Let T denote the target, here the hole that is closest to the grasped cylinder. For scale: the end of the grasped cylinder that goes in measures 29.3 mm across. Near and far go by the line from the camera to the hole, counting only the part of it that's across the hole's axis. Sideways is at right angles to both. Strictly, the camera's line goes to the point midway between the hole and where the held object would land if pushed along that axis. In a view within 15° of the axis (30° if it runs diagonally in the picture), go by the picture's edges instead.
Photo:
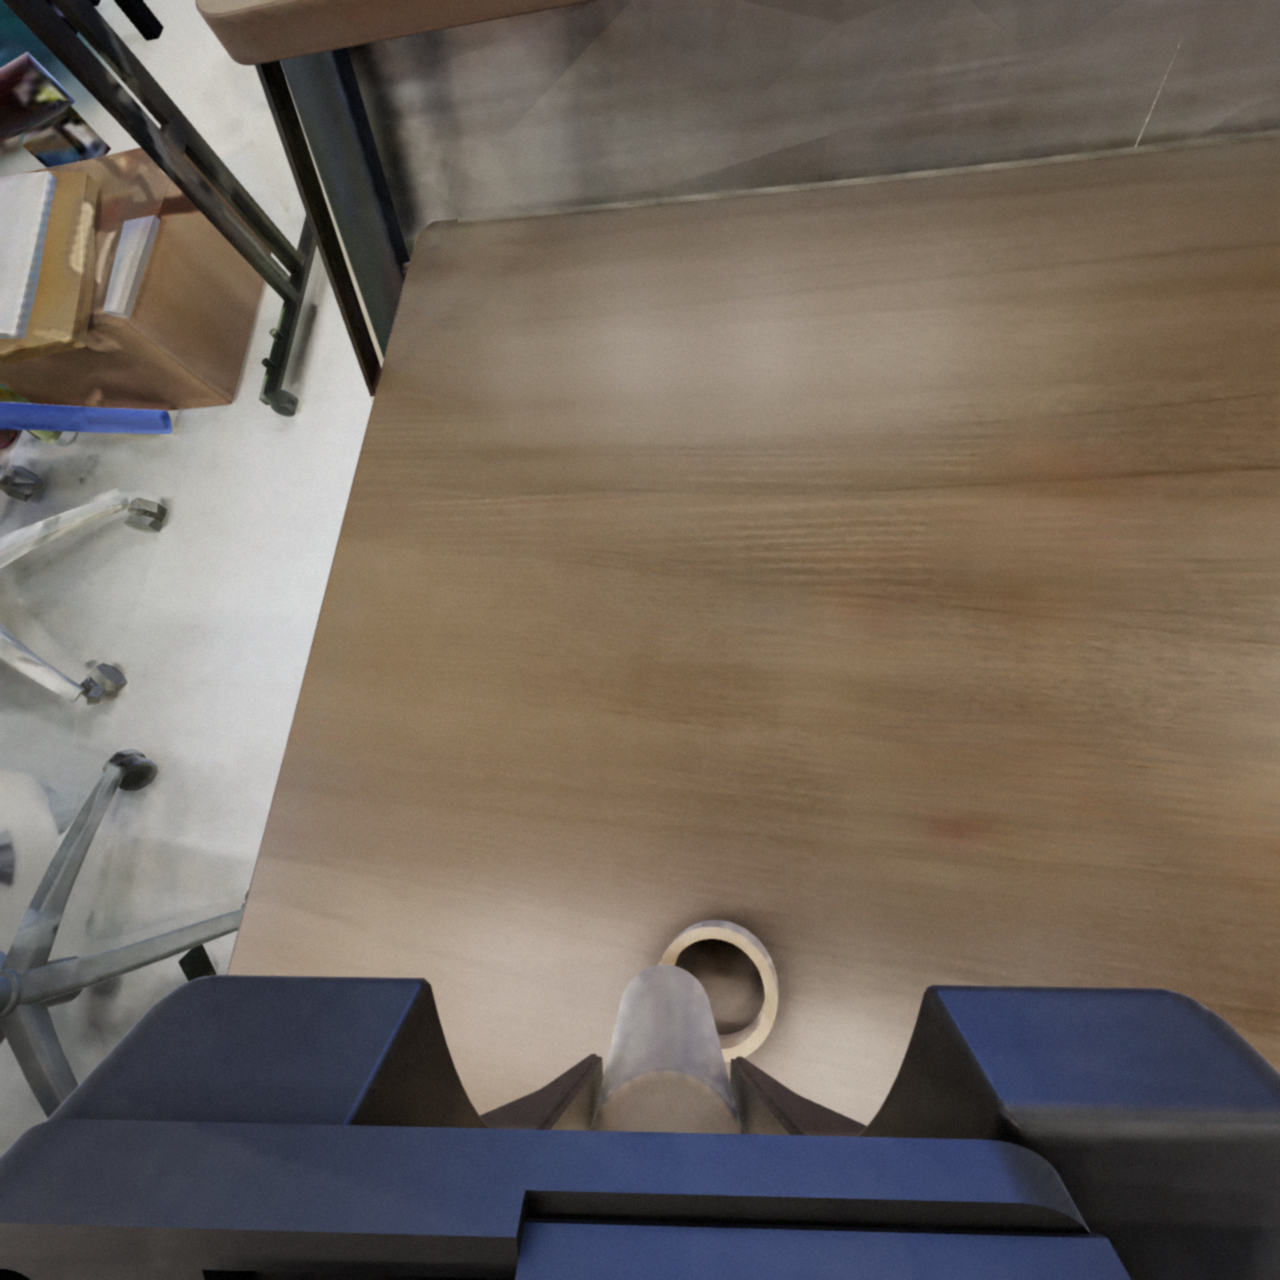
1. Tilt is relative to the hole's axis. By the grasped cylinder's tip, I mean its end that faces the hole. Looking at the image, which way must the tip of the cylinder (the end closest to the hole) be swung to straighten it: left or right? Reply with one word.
right
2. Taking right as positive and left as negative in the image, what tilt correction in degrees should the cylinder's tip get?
9.2°
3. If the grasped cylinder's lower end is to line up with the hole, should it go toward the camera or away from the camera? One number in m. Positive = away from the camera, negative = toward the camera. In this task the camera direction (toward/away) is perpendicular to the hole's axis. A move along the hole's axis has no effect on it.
-0.0113
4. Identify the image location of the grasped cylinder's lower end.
(665, 1014)
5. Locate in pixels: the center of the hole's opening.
(714, 992)
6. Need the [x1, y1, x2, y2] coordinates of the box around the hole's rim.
[666, 939, 765, 1048]
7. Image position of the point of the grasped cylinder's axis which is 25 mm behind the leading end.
(665, 1041)
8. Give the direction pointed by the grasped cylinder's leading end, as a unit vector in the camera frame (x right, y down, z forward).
[0.03, 0.27, 0.96]
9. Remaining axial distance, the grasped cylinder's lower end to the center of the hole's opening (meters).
Hard to tell when looking along the axis: roughly 0.0000 to 0.0250 m. A look from the side would settle it.
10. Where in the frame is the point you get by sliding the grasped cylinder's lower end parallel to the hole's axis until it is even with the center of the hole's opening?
(670, 1005)
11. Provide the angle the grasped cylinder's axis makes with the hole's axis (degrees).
10.4°
